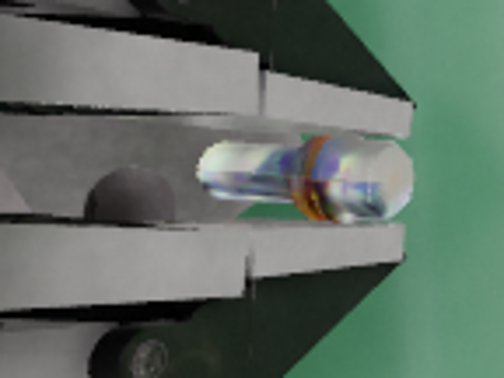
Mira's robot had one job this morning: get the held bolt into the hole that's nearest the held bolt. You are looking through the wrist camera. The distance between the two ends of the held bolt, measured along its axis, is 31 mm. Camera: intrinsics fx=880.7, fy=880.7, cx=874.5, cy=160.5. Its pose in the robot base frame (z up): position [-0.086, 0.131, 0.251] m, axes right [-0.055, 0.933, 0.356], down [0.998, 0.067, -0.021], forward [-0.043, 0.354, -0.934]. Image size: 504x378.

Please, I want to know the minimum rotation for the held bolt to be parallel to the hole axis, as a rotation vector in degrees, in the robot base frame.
[9, 0, 0]
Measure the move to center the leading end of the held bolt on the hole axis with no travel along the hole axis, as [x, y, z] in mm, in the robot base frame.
[8.0, 0.1, -0.1]
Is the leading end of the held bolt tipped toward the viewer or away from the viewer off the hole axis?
Toward
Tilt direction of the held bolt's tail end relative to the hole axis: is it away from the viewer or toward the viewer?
Away
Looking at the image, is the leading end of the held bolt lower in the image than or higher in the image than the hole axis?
Higher
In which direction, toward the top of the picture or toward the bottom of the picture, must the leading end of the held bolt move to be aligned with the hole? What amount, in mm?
Down, 8 mm
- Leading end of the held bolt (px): [218, 170]
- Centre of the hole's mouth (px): [132, 211]
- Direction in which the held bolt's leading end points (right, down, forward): [-1.00, -0.06, 0.07]
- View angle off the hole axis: 37°
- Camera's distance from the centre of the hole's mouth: 20.0 cm
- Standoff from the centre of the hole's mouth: 18 mm
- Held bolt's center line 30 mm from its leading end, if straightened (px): [368, 178]
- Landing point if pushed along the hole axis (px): [135, 165]
